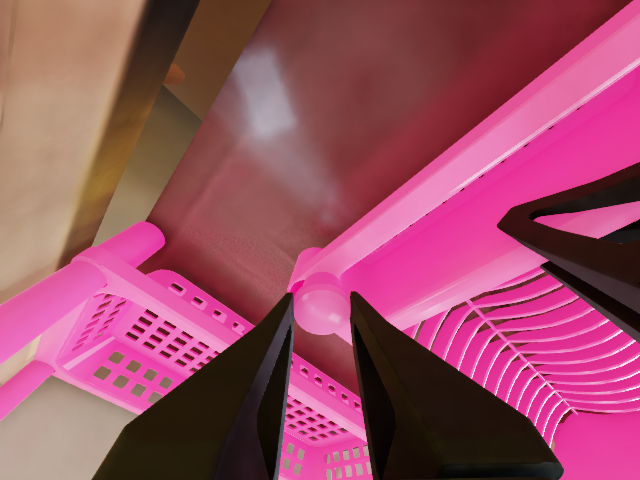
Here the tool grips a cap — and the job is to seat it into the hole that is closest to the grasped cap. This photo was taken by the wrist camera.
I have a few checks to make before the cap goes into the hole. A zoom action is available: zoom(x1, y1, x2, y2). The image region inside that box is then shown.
zoom(270, 220, 380, 330)
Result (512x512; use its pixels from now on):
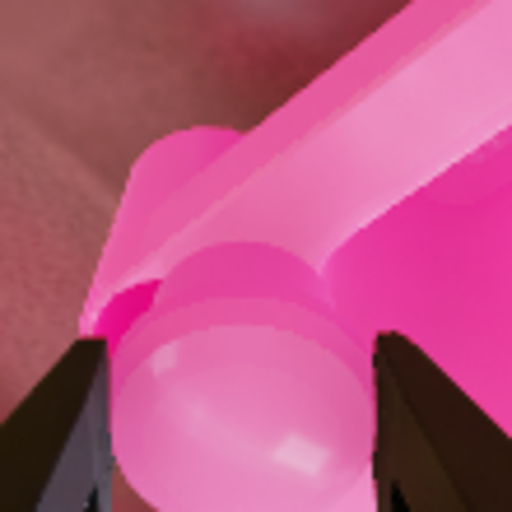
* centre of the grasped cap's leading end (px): (242, 320)
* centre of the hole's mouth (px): (183, 349)
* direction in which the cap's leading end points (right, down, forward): [0.01, -0.39, 0.92]
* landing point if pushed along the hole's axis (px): (248, 289)

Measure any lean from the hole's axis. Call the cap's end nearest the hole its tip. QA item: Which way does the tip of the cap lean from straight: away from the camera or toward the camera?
The tip leans 9° away from the camera.

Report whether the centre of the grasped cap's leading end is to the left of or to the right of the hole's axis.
right

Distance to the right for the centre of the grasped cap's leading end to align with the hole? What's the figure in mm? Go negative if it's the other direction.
-7

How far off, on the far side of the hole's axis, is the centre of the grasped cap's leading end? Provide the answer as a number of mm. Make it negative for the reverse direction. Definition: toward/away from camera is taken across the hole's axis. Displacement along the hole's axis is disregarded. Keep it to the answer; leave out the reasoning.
-12

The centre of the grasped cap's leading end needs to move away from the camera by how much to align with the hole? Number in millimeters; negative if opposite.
12
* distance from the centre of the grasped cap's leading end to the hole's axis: 14 mm
